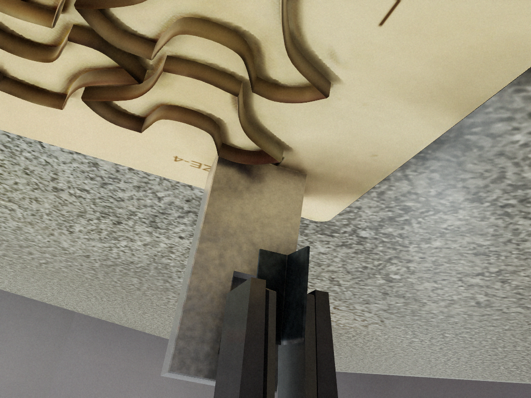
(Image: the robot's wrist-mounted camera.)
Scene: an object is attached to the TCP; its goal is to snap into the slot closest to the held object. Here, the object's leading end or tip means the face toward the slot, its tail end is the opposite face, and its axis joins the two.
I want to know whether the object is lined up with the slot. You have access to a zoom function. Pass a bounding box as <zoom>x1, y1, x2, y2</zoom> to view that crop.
<zoom>150, 228, 320, 398</zoom>
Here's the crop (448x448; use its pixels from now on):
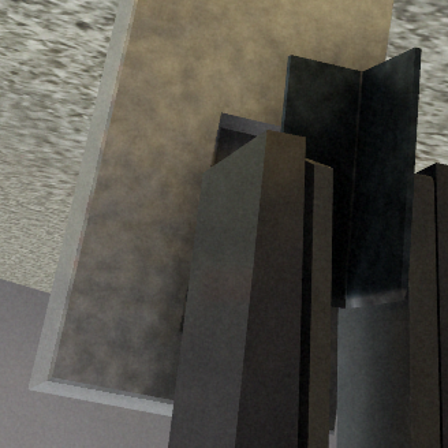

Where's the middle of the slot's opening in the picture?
(248, 228)

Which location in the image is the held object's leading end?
(317, 180)

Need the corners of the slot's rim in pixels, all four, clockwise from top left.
(221, 112), (312, 134), (278, 352), (179, 332)

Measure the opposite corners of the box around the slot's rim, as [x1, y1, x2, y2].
[179, 112, 312, 352]

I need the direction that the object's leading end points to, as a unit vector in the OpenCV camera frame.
[-0.44, 0.32, 0.84]

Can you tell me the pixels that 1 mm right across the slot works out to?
7.6

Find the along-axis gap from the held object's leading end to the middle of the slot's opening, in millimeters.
34.9

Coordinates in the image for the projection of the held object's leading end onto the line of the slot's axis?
(331, 176)

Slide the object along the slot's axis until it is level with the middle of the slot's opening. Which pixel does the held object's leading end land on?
(236, 231)

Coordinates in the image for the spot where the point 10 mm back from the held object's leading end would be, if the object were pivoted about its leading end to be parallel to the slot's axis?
(347, 160)

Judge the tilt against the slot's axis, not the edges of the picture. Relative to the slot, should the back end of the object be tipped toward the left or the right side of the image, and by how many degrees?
Toward the left side, 9.5 degrees

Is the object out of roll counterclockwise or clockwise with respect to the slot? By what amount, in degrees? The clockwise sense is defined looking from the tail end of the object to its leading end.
4.2° counterclockwise

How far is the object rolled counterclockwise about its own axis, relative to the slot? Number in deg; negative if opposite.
4.2

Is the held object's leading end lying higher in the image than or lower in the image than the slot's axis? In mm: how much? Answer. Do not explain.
0.4 mm lower

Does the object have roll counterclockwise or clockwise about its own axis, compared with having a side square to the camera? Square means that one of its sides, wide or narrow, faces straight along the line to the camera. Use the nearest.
Clockwise
